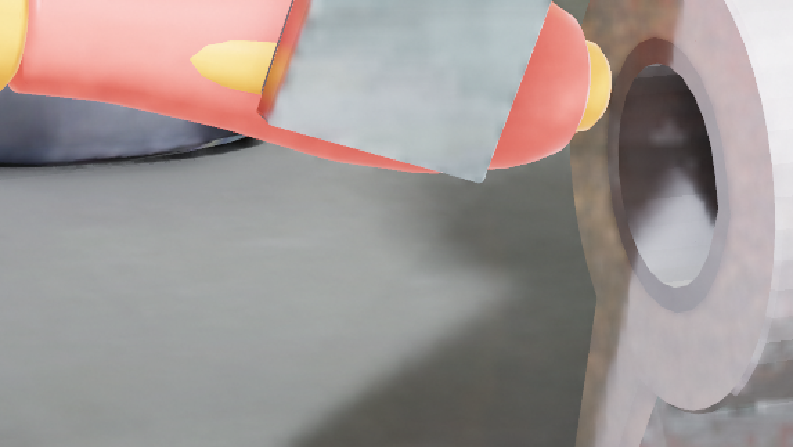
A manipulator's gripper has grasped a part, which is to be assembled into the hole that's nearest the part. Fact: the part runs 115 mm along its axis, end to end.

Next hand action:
Swing the part's rear end 11 degrees toward the bottom of the picture, pivoting on its leading end. Move the part 9.8 mm toward the bottom of the picture and 7.6 mm further from the camera. Then slide it straight in.
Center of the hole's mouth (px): (667, 176)
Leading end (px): (604, 88)
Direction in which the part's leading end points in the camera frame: [0.90, 0.07, 0.42]
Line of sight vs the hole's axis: 65 degrees
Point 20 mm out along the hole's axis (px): (494, 195)
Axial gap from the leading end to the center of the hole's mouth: 9.6 mm
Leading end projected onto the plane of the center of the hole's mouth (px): (688, 80)
